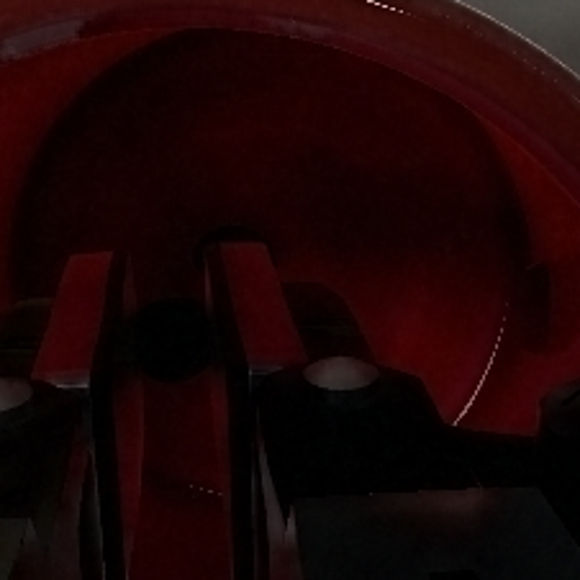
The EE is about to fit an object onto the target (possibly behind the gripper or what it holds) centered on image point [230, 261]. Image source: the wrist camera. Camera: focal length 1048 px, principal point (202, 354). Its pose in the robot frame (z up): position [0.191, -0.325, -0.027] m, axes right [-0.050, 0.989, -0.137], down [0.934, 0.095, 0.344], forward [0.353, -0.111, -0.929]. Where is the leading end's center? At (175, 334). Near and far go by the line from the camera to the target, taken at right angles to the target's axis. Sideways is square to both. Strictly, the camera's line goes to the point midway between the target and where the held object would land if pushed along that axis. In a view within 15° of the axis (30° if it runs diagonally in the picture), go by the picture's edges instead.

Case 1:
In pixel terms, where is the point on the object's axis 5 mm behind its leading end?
(172, 341)
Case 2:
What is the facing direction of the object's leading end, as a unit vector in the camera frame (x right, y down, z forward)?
[0.05, -0.18, 0.98]
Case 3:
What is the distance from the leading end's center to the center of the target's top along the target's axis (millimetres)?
34
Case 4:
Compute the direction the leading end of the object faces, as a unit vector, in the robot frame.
[0.17, -0.08, -0.98]
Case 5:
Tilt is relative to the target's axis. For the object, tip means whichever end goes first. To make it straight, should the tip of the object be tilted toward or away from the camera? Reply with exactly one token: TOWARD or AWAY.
TOWARD
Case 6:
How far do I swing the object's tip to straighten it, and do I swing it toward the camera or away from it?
11°, toward the camera
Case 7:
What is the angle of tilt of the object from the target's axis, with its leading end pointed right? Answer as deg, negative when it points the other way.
-1
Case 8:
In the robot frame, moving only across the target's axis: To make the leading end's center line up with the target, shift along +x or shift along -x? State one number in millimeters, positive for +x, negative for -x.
1
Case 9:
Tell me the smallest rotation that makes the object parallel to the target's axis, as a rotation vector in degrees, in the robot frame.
[5, 10, 0]
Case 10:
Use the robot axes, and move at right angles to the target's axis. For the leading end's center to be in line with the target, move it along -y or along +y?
+y
